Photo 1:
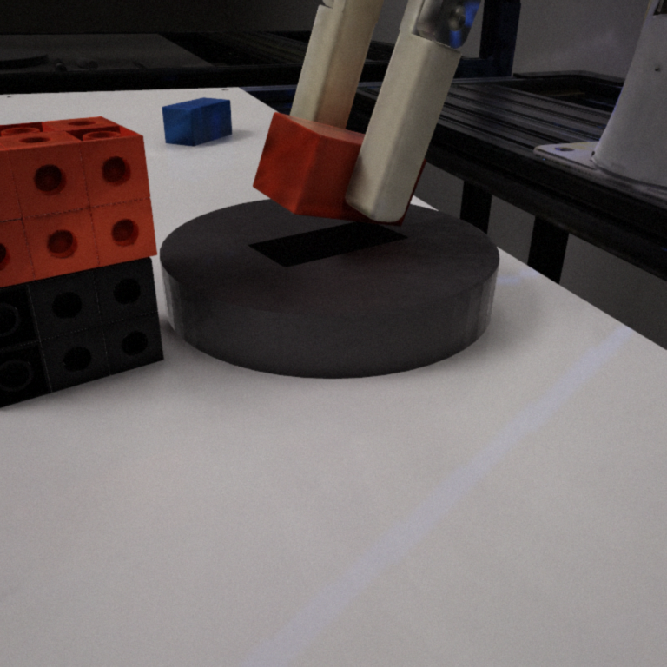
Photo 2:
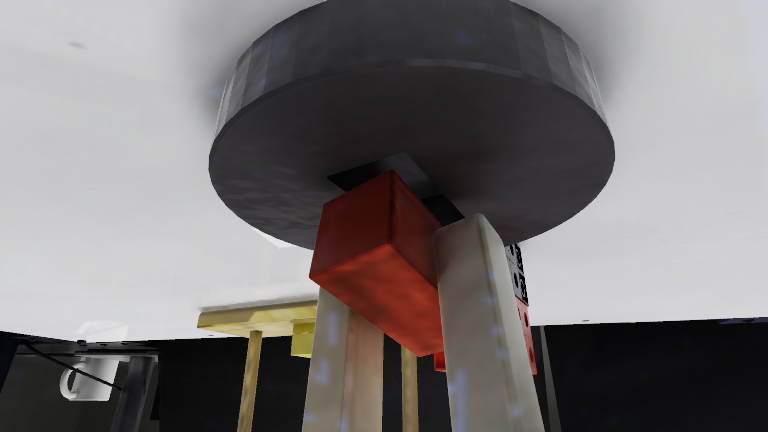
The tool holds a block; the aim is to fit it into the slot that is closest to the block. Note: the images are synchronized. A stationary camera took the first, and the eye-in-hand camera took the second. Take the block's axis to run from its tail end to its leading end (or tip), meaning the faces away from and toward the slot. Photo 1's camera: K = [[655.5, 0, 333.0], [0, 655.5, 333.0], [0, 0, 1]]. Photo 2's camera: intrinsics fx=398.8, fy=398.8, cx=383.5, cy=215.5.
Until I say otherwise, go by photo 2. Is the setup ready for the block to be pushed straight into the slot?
Not yet. Tilt the block's tail end 18° away from the camera, pivoting on its leading end. Twist it 5° clockwise, as seen from its tail end. Then push it straight in.
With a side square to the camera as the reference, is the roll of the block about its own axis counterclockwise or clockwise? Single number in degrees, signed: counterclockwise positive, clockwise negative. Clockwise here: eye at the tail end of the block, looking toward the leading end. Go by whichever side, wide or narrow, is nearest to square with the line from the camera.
32
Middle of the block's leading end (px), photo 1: (330, 207)
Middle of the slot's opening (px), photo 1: (329, 241)
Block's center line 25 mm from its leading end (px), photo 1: (350, 147)
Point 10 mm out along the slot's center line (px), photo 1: (330, 217)
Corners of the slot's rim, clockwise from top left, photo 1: (247, 244), (367, 219), (409, 237), (284, 267)
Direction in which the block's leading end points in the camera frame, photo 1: [-0.32, 0.87, 0.38]
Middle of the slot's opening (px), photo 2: (406, 203)
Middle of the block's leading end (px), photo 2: (406, 238)
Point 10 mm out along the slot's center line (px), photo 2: (407, 228)
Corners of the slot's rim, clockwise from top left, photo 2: (324, 176), (404, 151), (471, 224), (408, 237)
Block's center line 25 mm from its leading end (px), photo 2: (406, 300)
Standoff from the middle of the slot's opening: 14 mm
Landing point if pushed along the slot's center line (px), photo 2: (406, 203)
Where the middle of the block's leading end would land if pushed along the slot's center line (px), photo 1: (329, 241)
